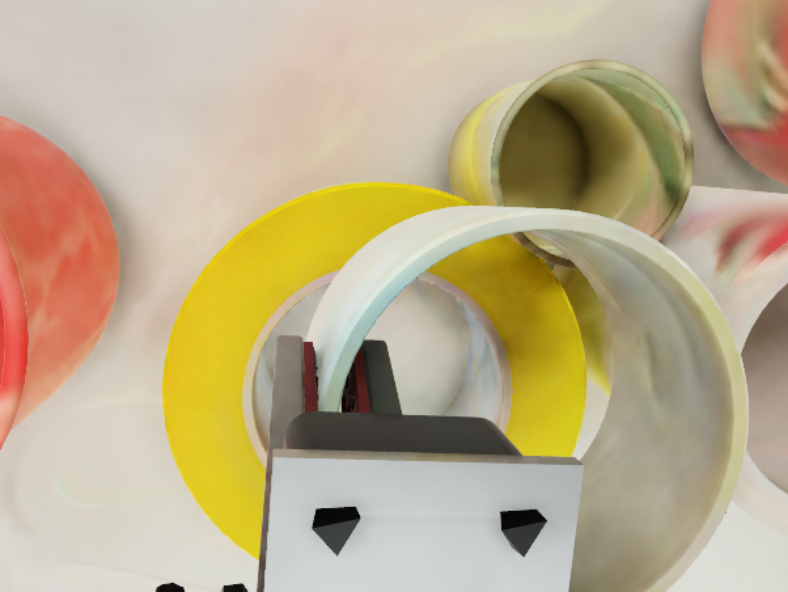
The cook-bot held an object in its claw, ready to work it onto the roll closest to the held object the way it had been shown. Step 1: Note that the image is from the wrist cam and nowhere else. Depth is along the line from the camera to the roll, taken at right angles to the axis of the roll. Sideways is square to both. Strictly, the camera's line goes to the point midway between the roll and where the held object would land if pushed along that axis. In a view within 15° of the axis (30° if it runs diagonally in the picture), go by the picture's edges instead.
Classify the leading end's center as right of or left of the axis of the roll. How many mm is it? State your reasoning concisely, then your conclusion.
Leading end at (469, 373), roll at (379, 397)
Gap along the axis ≈ 32.9 mm
Pushed straight on, it lands at (449, 343)
Its miss has a component of 85.9 px right
Scale that way ≈ 3.17 px/mm
Offset = 85.9 / 3.17 = 27.1 mm
=> Right, 27.1 mm
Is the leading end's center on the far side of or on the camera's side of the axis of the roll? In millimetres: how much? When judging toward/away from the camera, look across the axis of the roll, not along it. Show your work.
Leading end at (469, 373), roll at (379, 397)
Gap along the axis ≈ 32.9 mm
Pushed straight on, it lands at (449, 343)
Its miss has a component of 23.1 px towards the camera
Scale that way ≈ 3.04 px/mm
Offset = 23.1 / 3.04 = 7.6 mm
=> Camera's side, 7.6 mm
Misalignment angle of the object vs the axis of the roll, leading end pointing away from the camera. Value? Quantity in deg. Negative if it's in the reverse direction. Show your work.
Leading end at (469, 373)
50 mm back along its center line: (535, 431)
If it were straight, that would be at (517, 445)
The difference has a component of 5.7 px towards the camera
At about 4.57 px/mm, that's 5.7 / 4.57 = 1.2 mm
Its tail end leans asin(1.2 / 50) = 1° that way, so its leading end points away from the camera
=> 1
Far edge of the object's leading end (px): (528, 517)
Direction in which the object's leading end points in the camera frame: [-0.15, -0.11, 0.98]
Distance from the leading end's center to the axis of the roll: 28.1 mm
